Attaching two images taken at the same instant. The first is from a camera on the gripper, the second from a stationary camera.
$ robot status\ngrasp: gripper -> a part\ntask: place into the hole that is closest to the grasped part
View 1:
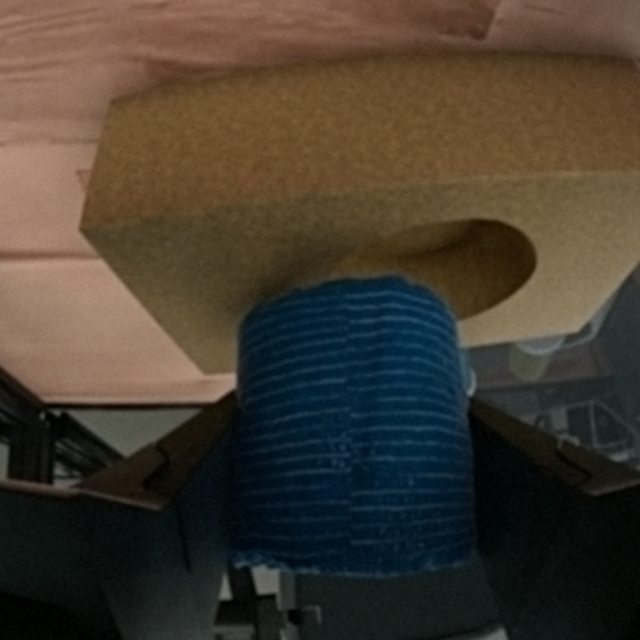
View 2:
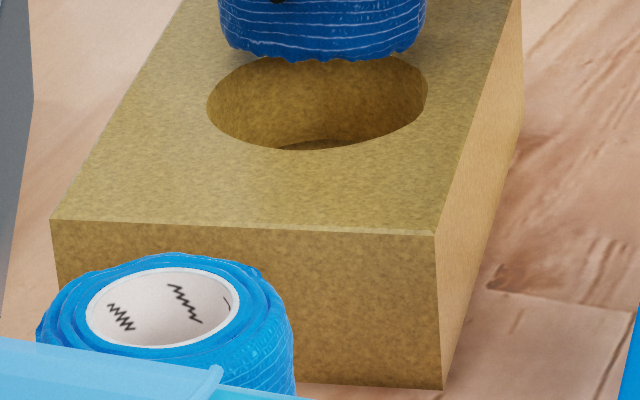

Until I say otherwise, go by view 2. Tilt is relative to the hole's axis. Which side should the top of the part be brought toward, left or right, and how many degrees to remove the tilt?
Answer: Left, 1.9°

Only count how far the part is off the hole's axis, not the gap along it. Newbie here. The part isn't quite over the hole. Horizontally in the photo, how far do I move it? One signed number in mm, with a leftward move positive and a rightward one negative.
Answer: +2.8 mm

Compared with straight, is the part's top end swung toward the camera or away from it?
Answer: The top end is swung away from the camera.

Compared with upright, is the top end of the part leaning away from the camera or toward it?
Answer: away

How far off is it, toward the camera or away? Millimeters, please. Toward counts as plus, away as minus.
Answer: -20.9 mm

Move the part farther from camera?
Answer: No

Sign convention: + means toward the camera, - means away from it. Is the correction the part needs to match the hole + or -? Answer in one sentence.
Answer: The correction is +.
